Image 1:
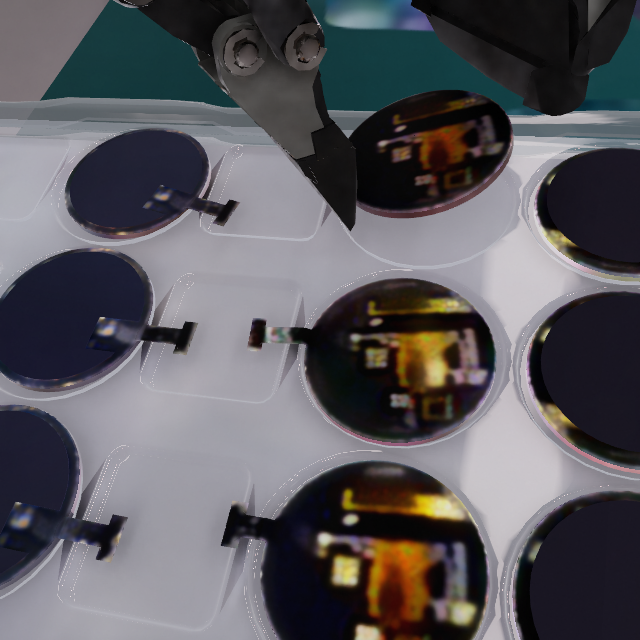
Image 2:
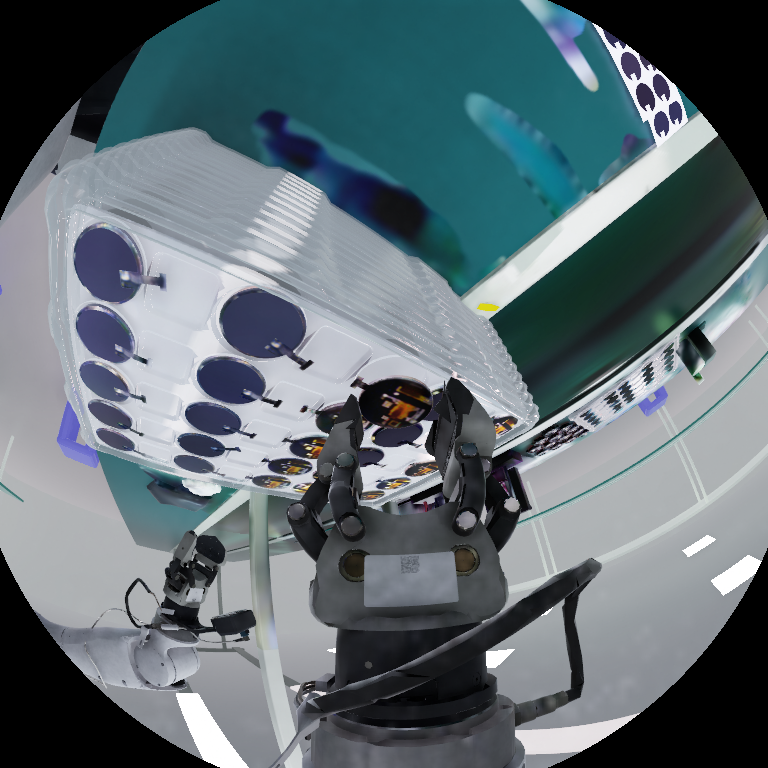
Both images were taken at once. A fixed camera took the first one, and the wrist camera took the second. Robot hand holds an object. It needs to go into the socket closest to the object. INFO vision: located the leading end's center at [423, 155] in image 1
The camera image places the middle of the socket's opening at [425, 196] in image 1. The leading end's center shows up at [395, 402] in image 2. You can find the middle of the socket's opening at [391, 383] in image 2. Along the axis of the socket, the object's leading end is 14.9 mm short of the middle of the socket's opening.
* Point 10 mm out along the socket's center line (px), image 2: [394, 396]
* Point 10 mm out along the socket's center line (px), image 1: [425, 170]
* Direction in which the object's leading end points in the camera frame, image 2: [-0.01, -0.69, 0.72]
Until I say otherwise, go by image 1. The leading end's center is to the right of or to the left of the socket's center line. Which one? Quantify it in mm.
0 mm
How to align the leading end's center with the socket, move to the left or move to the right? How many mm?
0 mm
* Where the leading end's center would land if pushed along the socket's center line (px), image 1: [424, 195]
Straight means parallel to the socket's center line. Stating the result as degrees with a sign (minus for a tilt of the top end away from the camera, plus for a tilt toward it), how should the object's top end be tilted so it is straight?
+2°
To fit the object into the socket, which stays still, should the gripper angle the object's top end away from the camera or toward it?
Angle the top end 2 degrees toward the camera.
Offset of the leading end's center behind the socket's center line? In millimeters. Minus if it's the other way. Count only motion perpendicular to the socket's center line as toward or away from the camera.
0
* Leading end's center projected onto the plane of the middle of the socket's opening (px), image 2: [391, 383]
